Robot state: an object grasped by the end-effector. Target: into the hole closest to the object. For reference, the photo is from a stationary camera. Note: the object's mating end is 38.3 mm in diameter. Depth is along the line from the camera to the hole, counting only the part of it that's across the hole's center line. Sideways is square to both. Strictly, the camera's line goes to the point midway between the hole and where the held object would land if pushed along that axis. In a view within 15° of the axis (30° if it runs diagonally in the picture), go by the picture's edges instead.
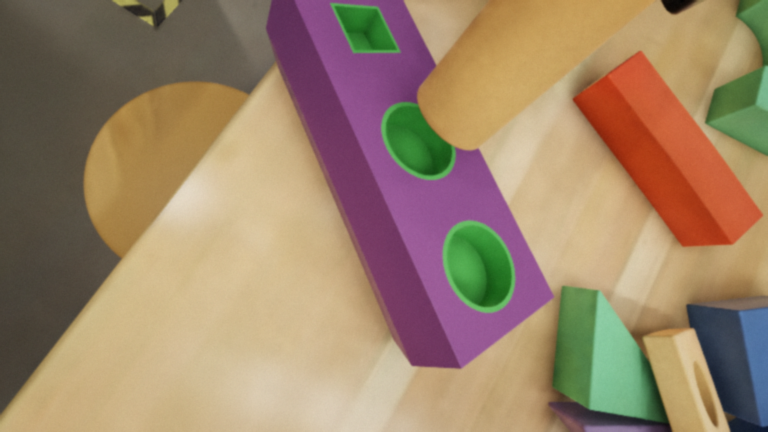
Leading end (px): (450, 116)
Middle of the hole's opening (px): (420, 139)
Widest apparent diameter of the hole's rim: 79 px
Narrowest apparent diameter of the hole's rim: 54 px
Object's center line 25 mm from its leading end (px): (491, 75)
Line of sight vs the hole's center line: 47 degrees
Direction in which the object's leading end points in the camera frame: [-0.51, 0.44, 0.74]
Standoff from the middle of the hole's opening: 0.026 m
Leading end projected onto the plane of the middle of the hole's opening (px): (418, 145)
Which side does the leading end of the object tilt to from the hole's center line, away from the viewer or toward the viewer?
Toward
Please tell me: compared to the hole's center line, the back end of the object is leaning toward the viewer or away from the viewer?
Away
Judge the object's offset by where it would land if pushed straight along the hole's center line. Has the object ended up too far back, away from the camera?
No
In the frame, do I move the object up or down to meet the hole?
up
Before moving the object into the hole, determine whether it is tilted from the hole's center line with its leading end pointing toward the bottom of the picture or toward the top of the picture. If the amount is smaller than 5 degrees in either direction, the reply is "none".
none
